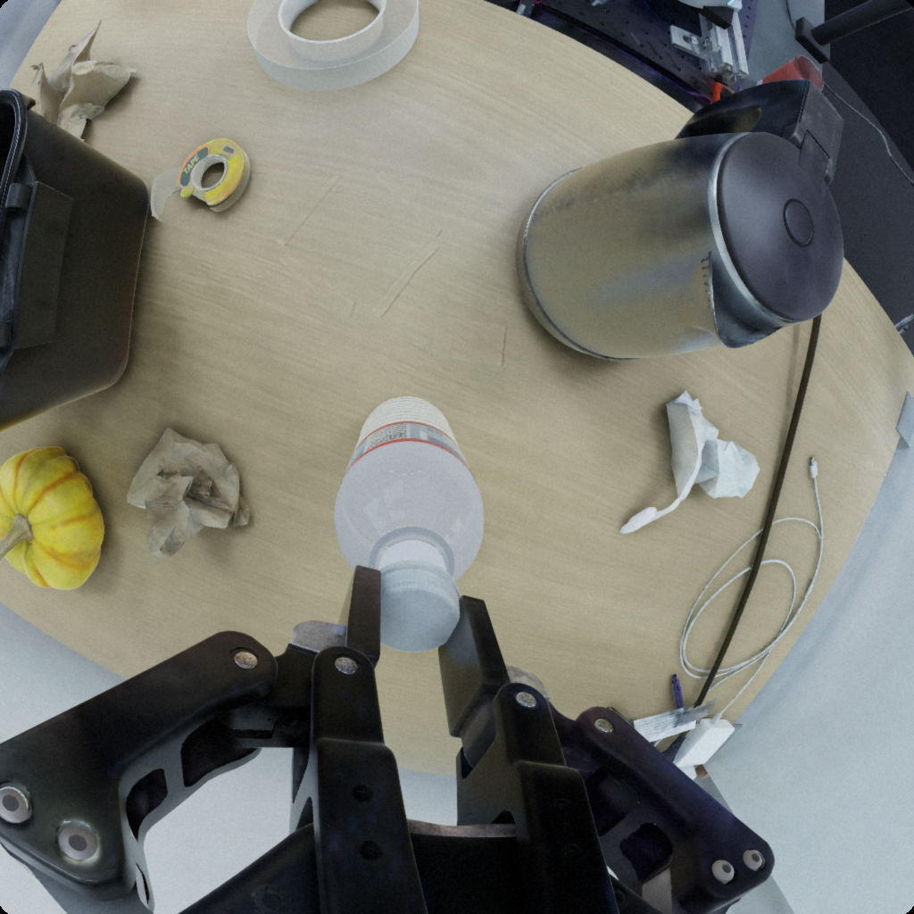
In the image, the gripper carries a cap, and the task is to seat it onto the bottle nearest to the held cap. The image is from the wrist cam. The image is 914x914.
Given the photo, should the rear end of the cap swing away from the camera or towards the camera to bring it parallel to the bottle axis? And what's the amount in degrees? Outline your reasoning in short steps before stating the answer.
If it were straight, the cap would be seen about 35° from end-on
It's seen about 41° from end-on
Its rear end leans 41 - 35 = 6° away from the camera, so its leading end points towards the camera
=> 6° towards
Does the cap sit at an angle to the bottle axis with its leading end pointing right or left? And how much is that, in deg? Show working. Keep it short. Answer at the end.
Leading end at (412, 596)
10 mm back along its center line: (412, 619)
If it were straight, that would be at (413, 616)
The difference has a component of 1.5 px left
At about 3.53 px/mm, that's 1.5 / 3.53 = 0.4 mm
Its rear end leans asin(0.4 / 10) = 2° that way, so its leading end points right
=> 2° right
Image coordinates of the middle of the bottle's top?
(412, 583)
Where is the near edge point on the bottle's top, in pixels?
(411, 553)
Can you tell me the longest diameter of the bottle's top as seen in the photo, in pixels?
70
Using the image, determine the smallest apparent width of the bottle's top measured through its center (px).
58
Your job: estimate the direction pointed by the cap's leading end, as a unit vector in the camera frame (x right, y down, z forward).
[-0.08, -0.39, 0.92]
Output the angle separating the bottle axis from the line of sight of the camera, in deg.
33
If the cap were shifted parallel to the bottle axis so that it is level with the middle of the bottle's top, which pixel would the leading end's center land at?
(411, 583)
